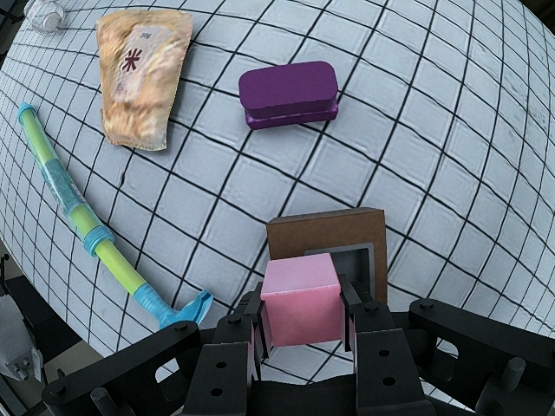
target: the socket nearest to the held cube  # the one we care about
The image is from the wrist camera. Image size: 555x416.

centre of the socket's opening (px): (341, 278)
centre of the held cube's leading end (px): (302, 282)
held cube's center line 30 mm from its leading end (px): (304, 316)
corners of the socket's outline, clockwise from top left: (309, 255), (368, 247), (370, 300), (314, 307)
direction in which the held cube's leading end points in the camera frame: [0.06, -0.24, 0.97]
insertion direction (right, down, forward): [0.10, -0.05, 0.99]
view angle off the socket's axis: 22°
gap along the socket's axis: 6.1 mm
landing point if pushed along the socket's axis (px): (302, 278)
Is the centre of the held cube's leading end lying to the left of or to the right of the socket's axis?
left
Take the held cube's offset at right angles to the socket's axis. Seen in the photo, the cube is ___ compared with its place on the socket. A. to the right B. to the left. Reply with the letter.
B
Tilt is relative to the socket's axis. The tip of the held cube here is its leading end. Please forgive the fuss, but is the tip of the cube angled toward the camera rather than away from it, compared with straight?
Yes
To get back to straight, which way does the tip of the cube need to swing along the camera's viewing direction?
Away from the camera
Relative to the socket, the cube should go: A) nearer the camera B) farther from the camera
B
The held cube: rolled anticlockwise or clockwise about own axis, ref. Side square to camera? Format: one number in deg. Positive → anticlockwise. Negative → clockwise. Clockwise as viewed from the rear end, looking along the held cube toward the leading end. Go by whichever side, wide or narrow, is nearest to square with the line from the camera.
4
